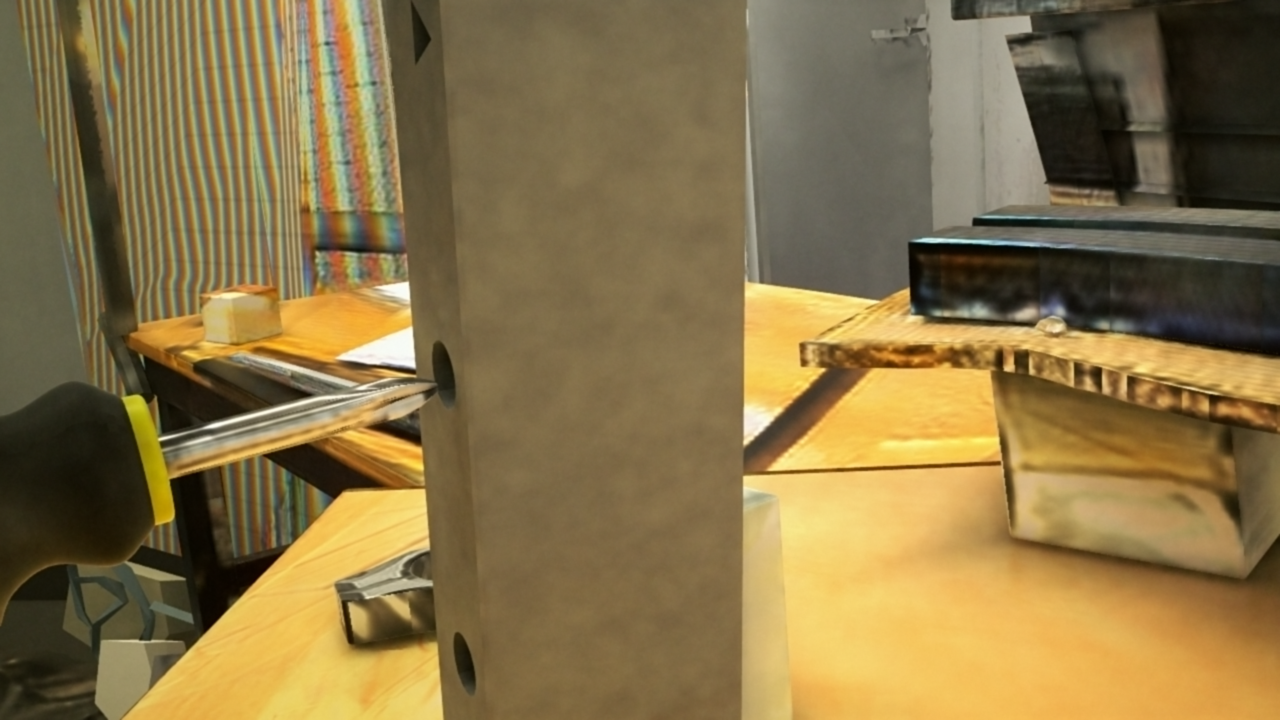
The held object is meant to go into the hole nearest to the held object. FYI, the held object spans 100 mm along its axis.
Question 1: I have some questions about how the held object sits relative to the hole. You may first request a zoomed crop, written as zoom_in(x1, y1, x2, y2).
zoom_in(230, 280, 560, 610)
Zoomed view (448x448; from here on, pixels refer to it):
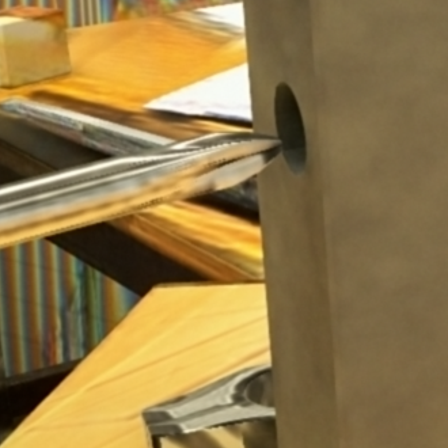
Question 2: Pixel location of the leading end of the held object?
(280,144)
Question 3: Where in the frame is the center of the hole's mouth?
(290,129)
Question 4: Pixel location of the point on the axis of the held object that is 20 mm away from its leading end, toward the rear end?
(84,195)
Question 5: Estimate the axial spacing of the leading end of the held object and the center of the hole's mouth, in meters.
0.003 m
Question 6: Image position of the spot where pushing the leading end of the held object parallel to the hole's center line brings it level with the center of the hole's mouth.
(304,139)
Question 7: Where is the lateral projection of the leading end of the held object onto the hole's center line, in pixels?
(266,134)
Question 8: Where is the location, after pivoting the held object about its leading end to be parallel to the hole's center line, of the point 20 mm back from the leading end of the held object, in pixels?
(82,181)
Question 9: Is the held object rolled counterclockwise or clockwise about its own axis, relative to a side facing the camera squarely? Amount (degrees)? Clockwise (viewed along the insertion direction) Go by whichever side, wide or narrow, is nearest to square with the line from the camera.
Clockwise, 24.9°
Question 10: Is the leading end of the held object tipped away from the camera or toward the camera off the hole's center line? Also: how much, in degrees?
Toward, 1.4°
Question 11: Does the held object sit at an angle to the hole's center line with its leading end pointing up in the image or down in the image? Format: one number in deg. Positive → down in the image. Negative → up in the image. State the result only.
-3.9
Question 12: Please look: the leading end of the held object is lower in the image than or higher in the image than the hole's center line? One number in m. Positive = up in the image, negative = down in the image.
-0.001
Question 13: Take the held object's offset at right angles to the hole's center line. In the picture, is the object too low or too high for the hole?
It's too low in the picture.
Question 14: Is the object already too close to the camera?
Yes
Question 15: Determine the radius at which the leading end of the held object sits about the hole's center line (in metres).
0.005 m
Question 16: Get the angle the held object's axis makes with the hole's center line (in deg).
4.1°
